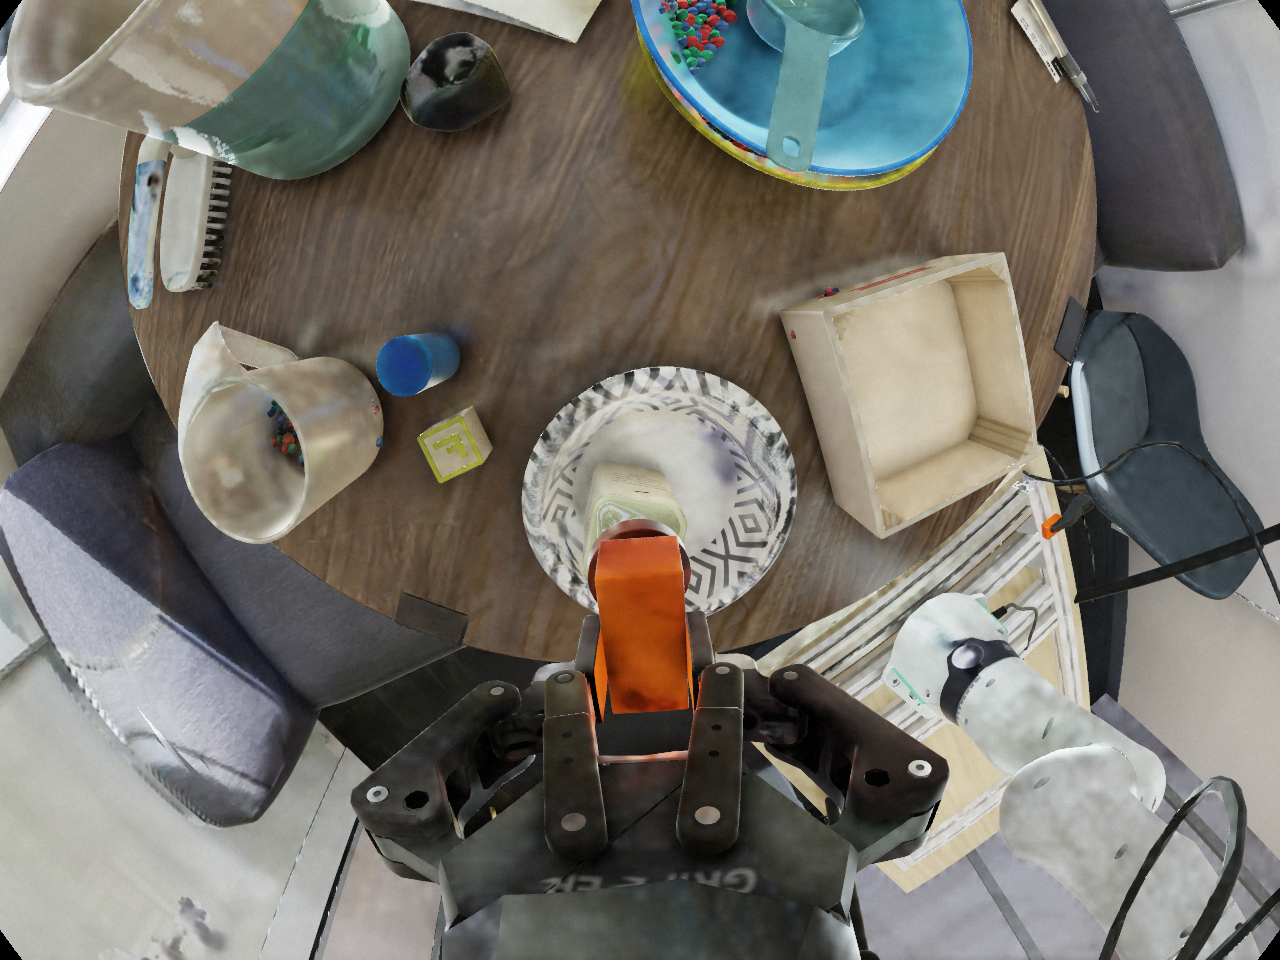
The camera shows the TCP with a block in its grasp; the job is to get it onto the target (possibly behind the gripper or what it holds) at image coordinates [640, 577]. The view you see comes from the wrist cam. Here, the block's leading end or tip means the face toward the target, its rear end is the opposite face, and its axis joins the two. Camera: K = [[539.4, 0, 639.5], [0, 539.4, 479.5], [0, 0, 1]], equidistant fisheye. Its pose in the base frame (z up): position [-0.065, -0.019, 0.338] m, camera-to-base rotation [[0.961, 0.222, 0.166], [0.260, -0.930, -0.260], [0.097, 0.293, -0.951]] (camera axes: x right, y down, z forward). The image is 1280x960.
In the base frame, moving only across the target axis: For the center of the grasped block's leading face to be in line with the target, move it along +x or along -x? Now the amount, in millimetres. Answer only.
-x, 0.5 mm

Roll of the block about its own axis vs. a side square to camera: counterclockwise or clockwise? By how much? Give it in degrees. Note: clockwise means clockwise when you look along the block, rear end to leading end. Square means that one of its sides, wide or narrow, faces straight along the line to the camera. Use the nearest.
Counterclockwise, 3°

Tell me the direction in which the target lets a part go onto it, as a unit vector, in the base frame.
[0.00, 0.00, -1.00]

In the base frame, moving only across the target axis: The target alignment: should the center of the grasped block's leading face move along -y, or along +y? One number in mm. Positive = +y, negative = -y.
3.2

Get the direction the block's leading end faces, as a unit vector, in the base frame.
[0.08, 0.04, -1.00]

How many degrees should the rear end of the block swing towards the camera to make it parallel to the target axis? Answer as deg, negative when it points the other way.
0

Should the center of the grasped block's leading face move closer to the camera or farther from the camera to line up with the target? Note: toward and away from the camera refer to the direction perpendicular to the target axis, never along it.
Closer

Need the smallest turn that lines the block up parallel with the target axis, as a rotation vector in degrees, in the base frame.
[-2, 5, 0]

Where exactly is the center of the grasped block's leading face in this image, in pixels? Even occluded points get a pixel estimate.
[644, 606]

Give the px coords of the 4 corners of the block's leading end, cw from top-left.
[599, 539], [677, 534], [683, 663], [614, 667]

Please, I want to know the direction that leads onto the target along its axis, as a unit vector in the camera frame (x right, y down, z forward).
[-0.10, -0.29, 0.95]

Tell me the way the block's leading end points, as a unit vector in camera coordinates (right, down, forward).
[-0.01, -0.31, 0.95]

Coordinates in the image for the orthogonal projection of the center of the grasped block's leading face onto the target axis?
[644, 599]

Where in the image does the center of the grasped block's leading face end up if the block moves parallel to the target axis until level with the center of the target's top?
[639, 584]
